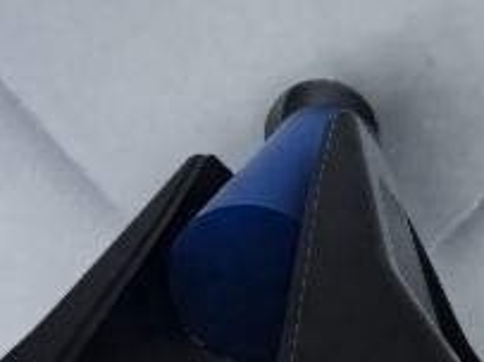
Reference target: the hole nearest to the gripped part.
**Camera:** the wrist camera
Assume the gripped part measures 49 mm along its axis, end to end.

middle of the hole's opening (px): (320,136)
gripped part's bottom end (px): (326,156)
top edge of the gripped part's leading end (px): (326,102)
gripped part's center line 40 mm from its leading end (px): (268,254)
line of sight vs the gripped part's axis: 17 degrees
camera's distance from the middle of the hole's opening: 12.5 cm
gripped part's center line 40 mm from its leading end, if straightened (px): (270,248)
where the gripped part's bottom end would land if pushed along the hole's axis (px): (329,153)
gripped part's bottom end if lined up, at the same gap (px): (318,139)

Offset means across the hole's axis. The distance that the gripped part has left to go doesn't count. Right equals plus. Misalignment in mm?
1 mm

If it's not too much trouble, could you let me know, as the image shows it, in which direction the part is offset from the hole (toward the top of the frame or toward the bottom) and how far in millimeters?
Toward the bottom of the frame, 3 mm

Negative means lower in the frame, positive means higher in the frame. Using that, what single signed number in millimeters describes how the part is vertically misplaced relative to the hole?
-3 mm

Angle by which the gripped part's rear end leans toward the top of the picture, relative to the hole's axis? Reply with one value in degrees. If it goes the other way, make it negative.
-1

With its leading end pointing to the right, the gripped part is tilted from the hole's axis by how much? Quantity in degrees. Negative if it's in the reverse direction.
0
